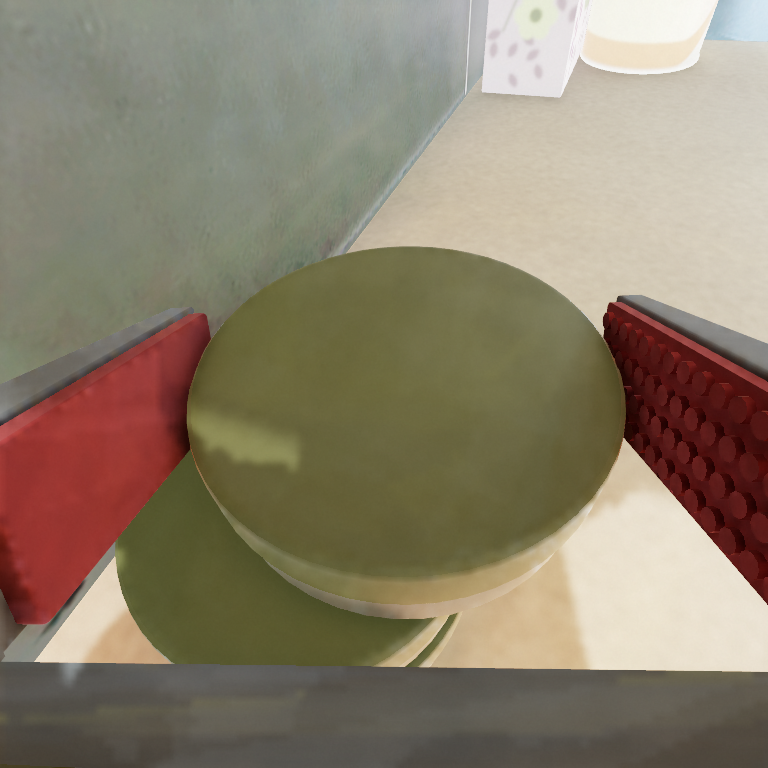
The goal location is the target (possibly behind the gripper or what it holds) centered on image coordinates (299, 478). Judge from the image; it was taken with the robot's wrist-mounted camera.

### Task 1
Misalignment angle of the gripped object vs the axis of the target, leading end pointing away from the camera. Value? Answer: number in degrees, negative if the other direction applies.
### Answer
-0.8
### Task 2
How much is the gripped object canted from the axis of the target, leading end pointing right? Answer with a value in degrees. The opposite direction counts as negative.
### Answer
-1.2
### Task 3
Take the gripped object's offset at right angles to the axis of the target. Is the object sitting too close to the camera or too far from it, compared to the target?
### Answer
Too far
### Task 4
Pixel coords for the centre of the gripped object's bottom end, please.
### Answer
[403, 438]
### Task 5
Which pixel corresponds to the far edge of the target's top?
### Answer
[283, 354]
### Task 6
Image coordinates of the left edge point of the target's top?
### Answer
[114, 522]
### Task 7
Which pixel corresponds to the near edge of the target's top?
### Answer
[325, 683]
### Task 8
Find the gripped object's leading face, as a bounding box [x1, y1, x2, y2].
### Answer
[232, 326, 581, 621]
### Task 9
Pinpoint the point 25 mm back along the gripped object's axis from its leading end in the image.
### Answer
[400, 360]
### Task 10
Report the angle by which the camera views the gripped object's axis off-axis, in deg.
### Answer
35.3 degrees
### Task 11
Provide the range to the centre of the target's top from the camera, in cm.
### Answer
10.7 cm
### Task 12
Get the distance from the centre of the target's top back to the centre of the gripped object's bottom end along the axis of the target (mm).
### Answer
1.3 mm
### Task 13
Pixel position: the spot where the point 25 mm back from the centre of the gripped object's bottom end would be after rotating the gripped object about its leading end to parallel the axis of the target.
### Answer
[398, 361]
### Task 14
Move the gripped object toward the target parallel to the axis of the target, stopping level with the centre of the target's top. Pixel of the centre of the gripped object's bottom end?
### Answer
[403, 442]
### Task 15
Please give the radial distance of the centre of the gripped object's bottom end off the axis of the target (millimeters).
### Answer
24.3 mm
